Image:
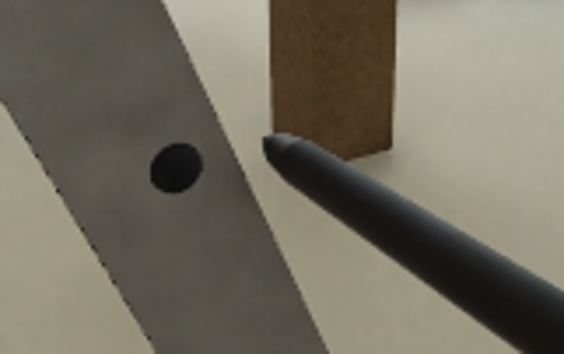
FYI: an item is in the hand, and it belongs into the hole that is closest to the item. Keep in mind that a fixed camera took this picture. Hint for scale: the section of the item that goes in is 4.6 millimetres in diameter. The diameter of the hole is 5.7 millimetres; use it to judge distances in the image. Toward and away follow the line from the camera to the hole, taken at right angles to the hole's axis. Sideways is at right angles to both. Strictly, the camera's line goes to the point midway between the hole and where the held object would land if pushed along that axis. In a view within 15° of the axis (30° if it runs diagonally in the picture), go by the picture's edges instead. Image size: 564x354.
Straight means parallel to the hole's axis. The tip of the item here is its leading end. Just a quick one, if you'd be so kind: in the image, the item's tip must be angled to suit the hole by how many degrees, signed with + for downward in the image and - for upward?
-3°
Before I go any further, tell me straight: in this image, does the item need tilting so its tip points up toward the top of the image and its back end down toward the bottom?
Yes
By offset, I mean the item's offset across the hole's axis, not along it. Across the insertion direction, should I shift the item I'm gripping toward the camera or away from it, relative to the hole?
I should shift it toward the camera.
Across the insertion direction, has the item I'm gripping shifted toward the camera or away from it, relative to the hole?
It has shifted away from the camera.
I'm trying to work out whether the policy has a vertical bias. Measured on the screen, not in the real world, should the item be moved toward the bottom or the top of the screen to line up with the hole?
Bottom
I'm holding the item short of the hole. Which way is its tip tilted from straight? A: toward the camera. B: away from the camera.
B
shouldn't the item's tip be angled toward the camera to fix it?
yes
